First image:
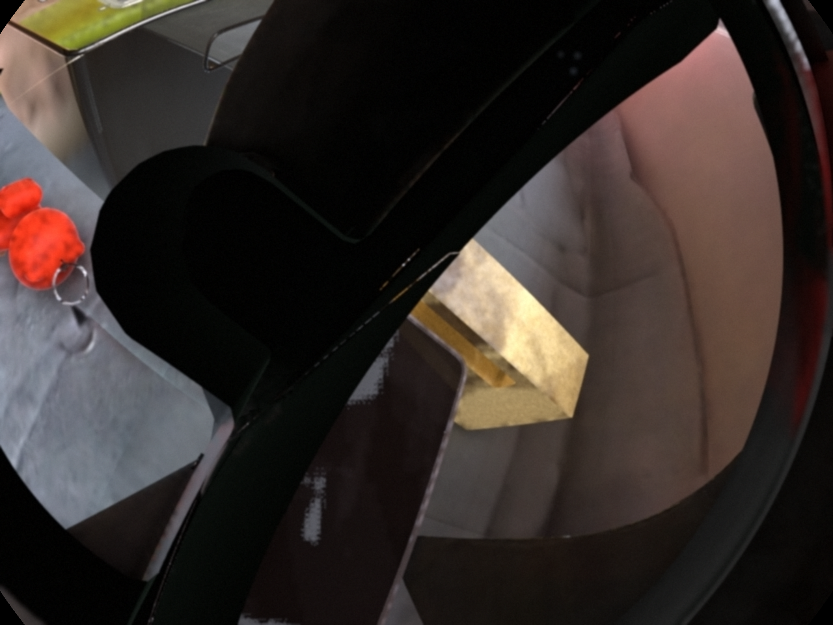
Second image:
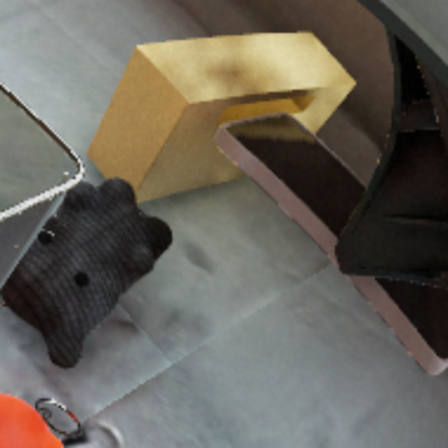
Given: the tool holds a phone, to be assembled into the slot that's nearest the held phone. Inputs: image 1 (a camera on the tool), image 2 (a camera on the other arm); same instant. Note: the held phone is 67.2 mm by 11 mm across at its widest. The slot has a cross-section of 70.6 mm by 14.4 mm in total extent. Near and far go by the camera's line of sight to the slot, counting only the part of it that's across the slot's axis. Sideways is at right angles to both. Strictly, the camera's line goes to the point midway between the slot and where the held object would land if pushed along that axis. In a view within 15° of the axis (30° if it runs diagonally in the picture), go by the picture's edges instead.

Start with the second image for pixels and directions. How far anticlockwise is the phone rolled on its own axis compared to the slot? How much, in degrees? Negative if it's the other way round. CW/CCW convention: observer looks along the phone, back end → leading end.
-6
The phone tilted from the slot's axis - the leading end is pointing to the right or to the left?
Left
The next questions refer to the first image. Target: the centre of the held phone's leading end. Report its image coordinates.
(405, 319)
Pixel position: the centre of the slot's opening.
(447, 336)
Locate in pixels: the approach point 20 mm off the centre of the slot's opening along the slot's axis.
(424, 375)
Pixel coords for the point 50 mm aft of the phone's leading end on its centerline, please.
(355, 432)
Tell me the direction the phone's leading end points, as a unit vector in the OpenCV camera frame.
[0.31, -0.71, 0.63]
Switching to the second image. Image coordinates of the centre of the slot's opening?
(268, 109)
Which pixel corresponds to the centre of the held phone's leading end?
(248, 123)
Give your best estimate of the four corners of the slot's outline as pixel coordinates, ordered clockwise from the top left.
(227, 106), (317, 95), (304, 112), (215, 125)
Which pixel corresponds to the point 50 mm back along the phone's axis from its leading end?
(327, 196)
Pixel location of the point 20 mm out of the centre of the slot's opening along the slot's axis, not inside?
(294, 140)
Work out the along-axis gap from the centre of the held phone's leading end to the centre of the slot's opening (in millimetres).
4.3 mm
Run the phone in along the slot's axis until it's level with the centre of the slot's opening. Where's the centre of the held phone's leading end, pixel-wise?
(242, 116)
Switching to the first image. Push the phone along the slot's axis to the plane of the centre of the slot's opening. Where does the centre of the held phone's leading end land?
(410, 311)
